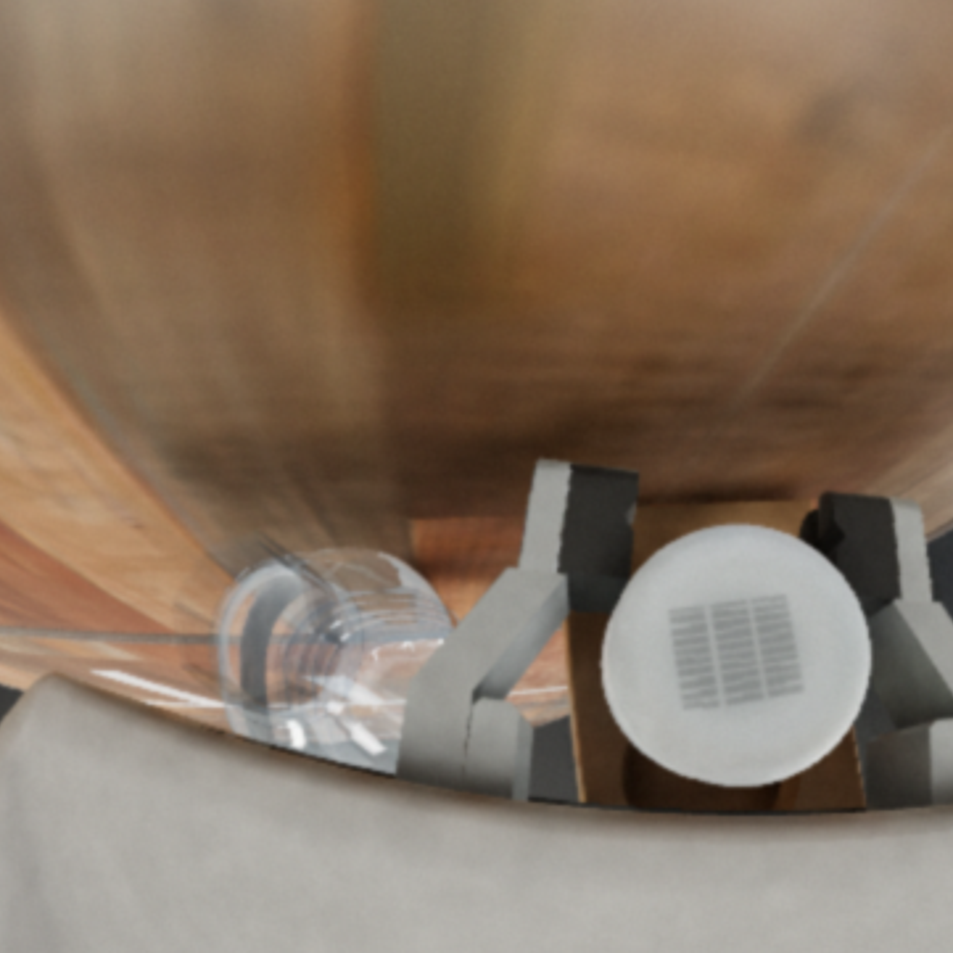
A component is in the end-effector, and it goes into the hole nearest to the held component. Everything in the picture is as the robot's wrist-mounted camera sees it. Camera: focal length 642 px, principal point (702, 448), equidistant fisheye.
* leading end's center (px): (717, 664)
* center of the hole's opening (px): (714, 773)
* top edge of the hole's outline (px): (713, 685)
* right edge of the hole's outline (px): (800, 770)
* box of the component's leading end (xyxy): [601, 554, 825, 777]
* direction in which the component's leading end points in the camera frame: [-0.17, 0.41, 0.90]
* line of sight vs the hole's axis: 14.0°
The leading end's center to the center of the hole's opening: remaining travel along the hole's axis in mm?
Hard to tell from nearly end-on: roughly 30 to 43 mm. A look from the side would settle it.
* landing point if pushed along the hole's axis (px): (674, 687)
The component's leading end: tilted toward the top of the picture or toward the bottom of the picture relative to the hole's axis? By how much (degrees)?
up, 2.5°
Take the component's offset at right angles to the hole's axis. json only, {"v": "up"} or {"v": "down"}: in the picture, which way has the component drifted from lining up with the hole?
{"v": "up"}
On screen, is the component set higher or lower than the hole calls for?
higher
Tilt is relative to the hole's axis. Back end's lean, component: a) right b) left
b
